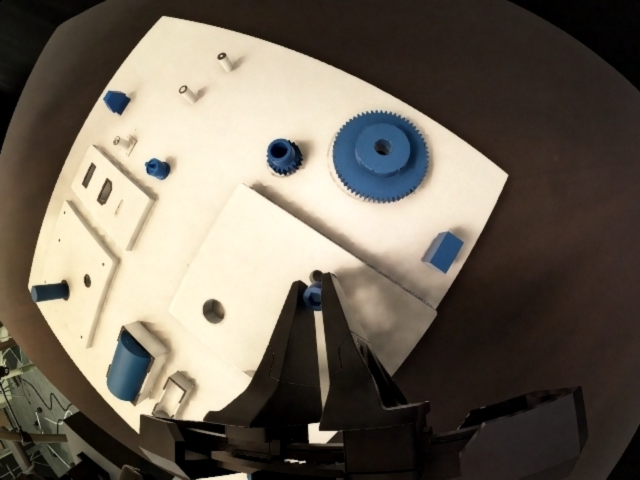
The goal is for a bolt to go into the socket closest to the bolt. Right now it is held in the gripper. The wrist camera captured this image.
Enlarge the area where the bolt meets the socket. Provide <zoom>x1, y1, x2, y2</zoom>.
<zoom>270, 240, 370, 340</zoom>
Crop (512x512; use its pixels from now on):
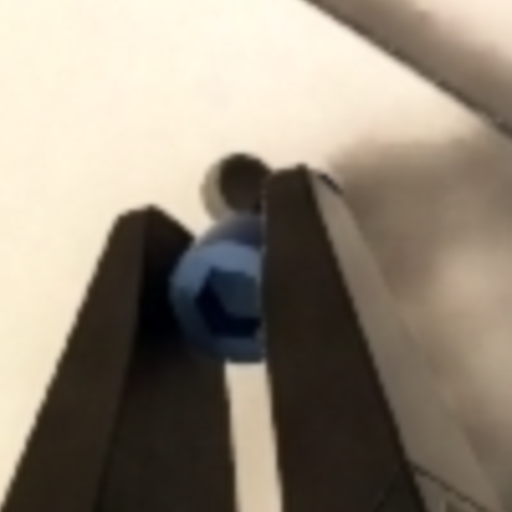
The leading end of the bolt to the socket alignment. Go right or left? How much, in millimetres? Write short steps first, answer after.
Leading end at [308, 201], socket at [240, 192]
Gap along the axis ≈ 5.8 mm
Pushed straight in, it lands at [311, 195]
Its miss has a component of 70.7 px right
Scale that way ≈ 8.63 px/mm
Offset = 70.7 / 8.63 = 8.2 mm
So: 8.2 mm left
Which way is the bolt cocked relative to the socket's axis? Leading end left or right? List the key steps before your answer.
Leading end at [308, 201]
20 mm back along its center line: [257, 271]
If it were straight, that would be at [294, 223]
The difference has a component of 38.3 px left
At about 10.21 px/mm, that's 38.3 / 10.21 = 3.8 mm
Its tail end leans asin(3.8 / 20) = 11° that way, so its leading end points right
So: right
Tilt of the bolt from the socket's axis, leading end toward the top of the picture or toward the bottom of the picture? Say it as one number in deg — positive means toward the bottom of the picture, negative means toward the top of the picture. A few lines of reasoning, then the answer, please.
Leading end at [308, 201]
20 mm back along its center line: [257, 271]
If it were straight, that would be at [294, 223]
The difference has a component of 49.9 px toward the bottom of the picture
At about 10.1 px/mm, that's 49.9 / 10.1 = 4.9 mm
Its tail end leans asin(4.9 / 20) = 14° that way, so its leading end points toward the top of the picture
So: -14
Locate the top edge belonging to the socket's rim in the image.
[240, 153]
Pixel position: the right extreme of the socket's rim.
[279, 193]
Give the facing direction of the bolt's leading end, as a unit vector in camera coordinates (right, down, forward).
[0.28, -0.21, 0.94]
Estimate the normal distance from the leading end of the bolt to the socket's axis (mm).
8.2
